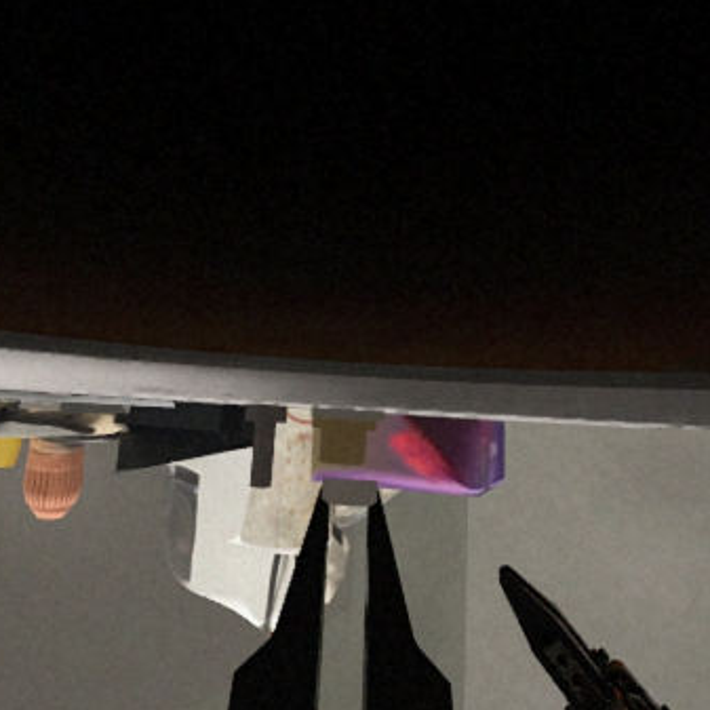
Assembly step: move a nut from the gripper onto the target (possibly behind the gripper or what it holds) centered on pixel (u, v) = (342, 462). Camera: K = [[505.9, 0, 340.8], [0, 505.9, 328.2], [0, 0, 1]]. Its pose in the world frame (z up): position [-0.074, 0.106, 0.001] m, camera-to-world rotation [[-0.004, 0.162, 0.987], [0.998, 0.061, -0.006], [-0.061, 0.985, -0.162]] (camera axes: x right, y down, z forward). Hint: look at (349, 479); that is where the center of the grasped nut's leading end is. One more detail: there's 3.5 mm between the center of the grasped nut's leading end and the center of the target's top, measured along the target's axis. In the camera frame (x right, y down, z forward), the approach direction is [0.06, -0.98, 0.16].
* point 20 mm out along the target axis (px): (336, 561)
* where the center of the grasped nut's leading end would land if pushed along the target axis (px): (350, 462)

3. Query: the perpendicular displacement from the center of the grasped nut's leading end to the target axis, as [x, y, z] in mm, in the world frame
[0.1, -1.9, 0.0]

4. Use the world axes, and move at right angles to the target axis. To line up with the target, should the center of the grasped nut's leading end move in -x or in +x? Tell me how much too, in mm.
Hard to tell from this view: probably between 11.0 mm -x and 8.0 mm +x. I'd look again from closer, or from another side.

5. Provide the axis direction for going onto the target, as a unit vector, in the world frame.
[0.00, 0.00, -1.00]
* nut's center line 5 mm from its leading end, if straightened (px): (348, 504)
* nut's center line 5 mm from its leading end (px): (348, 504)
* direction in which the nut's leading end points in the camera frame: [0.05, -0.95, 0.30]

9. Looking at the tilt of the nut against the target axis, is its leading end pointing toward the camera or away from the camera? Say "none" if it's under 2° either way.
away

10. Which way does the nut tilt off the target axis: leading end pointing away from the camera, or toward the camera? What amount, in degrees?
away, 8.3°

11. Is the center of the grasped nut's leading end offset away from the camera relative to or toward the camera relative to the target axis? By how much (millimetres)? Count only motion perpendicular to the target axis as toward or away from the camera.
Hard to tell from this view: probably between 11.0 mm toward and 8.0 mm away. I'd look again from closer, or from another side.

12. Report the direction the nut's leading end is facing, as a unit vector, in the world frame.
[0.14, -0.01, -0.99]
